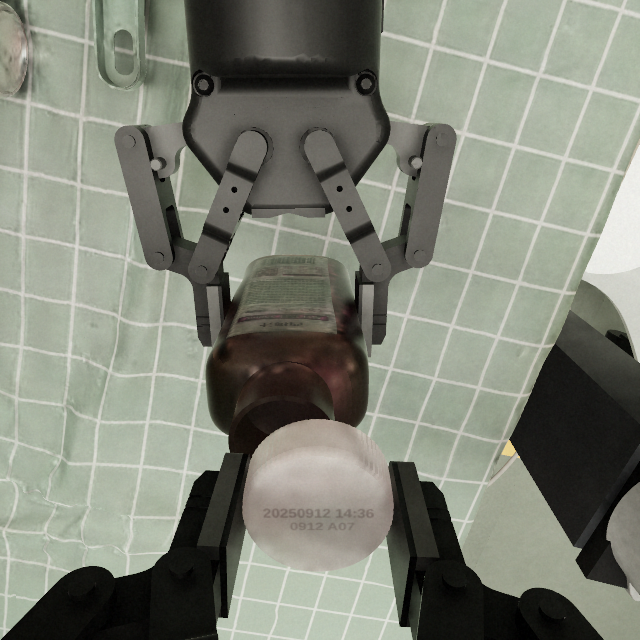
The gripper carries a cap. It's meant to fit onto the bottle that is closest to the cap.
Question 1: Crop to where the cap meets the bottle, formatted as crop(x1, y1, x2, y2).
crop(130, 250, 480, 600)
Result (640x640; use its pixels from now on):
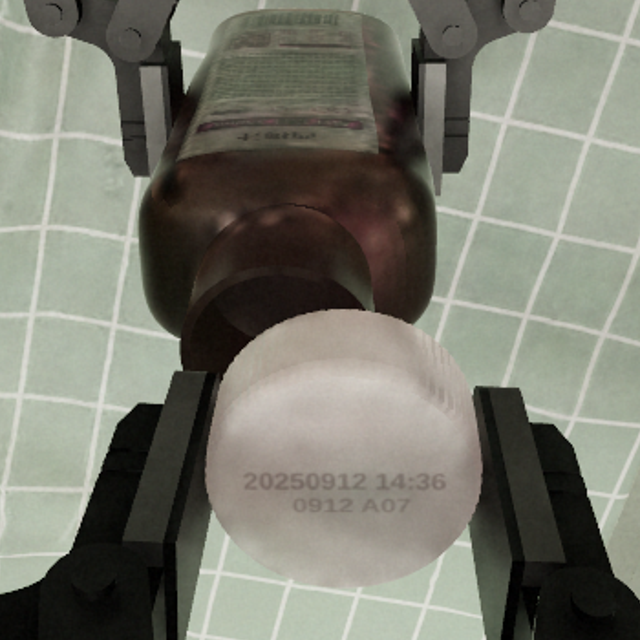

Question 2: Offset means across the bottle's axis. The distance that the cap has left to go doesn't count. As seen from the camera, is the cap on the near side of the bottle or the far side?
far

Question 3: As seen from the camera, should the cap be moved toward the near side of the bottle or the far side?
near

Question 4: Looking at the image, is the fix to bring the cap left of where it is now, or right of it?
The fix is to bring it left.

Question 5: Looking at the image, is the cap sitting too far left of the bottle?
No
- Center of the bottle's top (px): [278, 352]
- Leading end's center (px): [344, 418]
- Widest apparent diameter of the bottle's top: 199 px
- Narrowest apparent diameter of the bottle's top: 167 px
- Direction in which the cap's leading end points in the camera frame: [0.01, -0.37, 0.93]
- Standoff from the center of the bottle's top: 14.7 mm
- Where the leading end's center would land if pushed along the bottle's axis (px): [343, 364]
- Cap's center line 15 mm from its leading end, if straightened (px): [345, 485]
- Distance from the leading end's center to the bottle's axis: 11.5 mm
